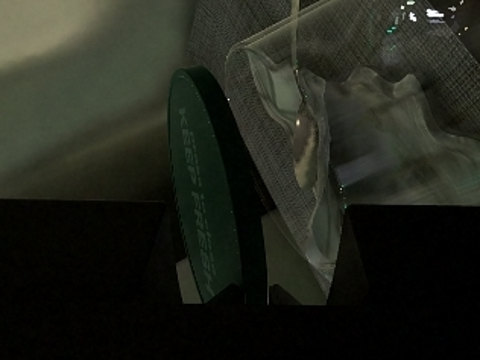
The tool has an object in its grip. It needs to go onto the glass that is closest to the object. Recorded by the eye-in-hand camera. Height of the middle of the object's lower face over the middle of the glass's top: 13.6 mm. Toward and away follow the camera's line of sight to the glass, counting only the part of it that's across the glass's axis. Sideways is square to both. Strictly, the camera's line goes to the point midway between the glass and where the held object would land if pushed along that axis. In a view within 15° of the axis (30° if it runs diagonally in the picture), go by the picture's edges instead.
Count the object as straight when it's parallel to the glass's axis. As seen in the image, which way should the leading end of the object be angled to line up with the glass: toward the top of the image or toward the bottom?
top

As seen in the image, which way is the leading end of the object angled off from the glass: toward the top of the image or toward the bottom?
bottom

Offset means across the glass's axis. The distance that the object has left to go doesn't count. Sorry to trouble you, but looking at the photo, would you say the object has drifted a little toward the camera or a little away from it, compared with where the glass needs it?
away

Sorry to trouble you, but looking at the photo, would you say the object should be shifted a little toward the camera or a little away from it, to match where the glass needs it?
toward
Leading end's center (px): (216, 193)
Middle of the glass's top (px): (275, 154)
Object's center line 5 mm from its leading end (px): (202, 197)
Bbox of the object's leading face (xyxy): [183, 64, 268, 341]
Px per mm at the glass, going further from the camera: 1.1
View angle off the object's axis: 76.6°
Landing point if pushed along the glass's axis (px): (251, 175)
